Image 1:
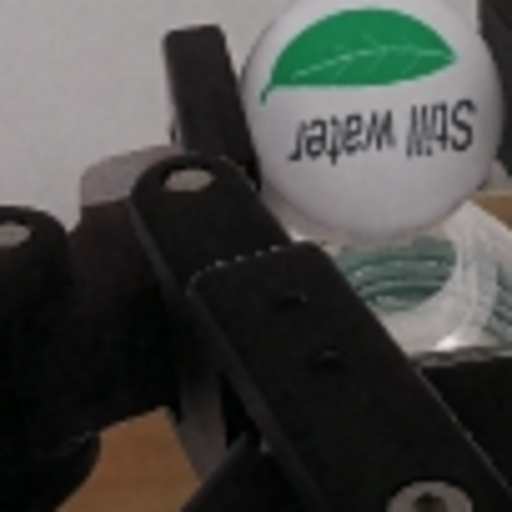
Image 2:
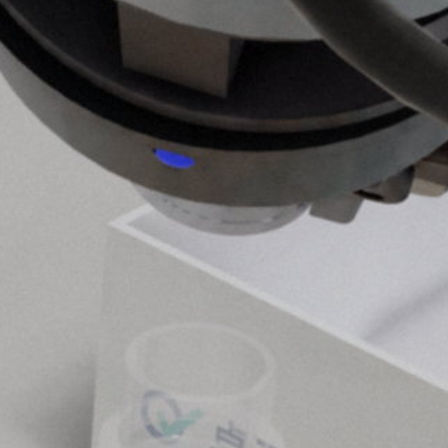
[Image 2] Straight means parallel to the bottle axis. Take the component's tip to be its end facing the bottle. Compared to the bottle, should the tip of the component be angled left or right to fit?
Right.

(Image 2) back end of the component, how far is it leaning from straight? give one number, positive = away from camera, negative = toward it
-15°

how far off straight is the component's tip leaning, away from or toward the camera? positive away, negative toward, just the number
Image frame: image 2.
+15°

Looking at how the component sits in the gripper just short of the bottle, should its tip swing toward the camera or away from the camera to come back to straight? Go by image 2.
Its tip should swing 15° toward the camera.

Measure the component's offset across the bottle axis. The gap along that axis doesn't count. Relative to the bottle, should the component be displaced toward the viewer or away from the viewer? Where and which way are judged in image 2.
Toward the viewer

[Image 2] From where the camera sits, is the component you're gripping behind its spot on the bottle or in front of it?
Behind

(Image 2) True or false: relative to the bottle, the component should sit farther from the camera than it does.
False
